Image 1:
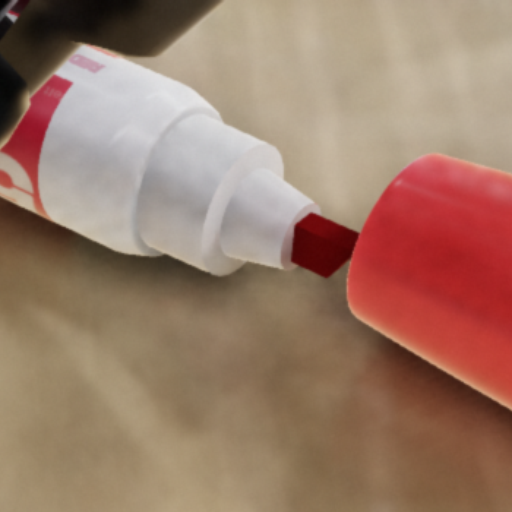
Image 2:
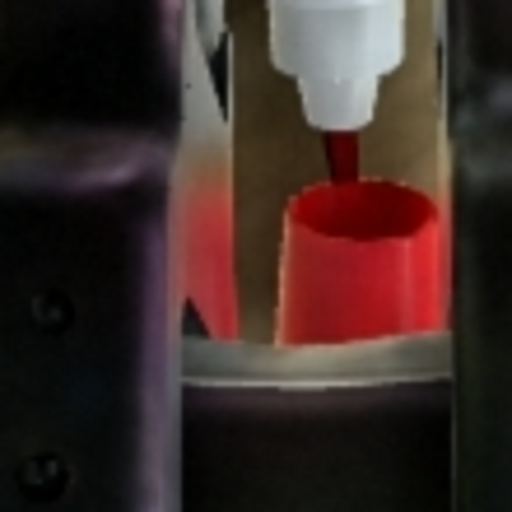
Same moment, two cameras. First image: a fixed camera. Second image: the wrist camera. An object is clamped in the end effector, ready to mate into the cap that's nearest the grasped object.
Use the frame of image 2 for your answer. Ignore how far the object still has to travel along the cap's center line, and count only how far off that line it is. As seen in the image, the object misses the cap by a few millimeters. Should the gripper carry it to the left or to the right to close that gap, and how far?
To the right, 2 mm

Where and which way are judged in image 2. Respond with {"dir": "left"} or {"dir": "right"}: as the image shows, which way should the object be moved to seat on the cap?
{"dir": "right"}

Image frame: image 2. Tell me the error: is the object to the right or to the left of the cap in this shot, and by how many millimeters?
To the left, 2 millimeters

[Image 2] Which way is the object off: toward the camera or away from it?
Away from the camera, 2 mm.

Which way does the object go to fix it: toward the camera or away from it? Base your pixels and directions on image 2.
Toward the camera, 2 mm.
